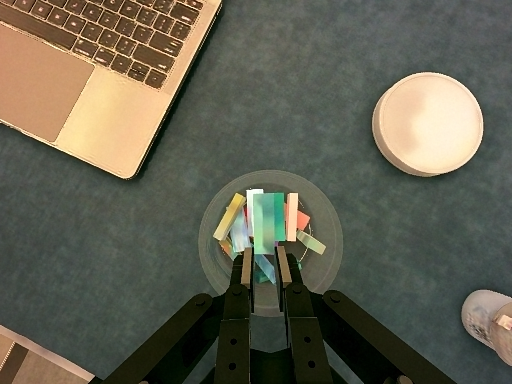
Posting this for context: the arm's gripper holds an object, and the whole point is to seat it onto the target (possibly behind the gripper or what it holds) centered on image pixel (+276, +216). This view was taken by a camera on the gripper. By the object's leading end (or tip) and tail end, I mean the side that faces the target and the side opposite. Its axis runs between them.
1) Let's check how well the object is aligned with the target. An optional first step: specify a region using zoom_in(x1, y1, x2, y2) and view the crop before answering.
zoom_in(210, 150, 320, 260)
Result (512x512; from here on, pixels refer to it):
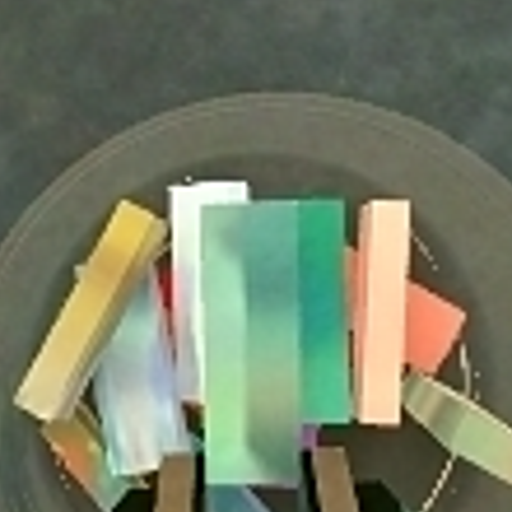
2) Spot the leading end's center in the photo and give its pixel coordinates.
[249, 337]
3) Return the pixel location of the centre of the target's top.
[309, 310]
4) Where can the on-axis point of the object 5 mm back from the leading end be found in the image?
[251, 341]
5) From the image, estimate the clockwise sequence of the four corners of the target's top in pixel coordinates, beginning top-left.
[266, 199], [344, 197], [352, 424], [273, 426]
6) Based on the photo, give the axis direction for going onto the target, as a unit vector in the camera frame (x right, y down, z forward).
[0.00, 0.09, 1.00]
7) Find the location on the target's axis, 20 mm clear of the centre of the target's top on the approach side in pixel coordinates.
[320, 313]
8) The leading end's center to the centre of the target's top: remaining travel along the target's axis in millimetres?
Unclear from nearly end-on: probably 29 to 50 mm. A side view would help.
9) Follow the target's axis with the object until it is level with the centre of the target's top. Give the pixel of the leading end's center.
[242, 329]
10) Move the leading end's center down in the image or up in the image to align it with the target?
up
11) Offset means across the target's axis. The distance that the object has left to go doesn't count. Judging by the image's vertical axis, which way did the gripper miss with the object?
Down
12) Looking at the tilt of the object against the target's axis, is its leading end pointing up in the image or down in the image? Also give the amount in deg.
Can't tell exactly from this view: probably between 25° up and 2° down. I'd look again from closer, or from another side.
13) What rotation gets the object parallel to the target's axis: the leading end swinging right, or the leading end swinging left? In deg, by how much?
Unclear from this view: somewhere between 6° left and 22° right. A closer look or another angle would help.
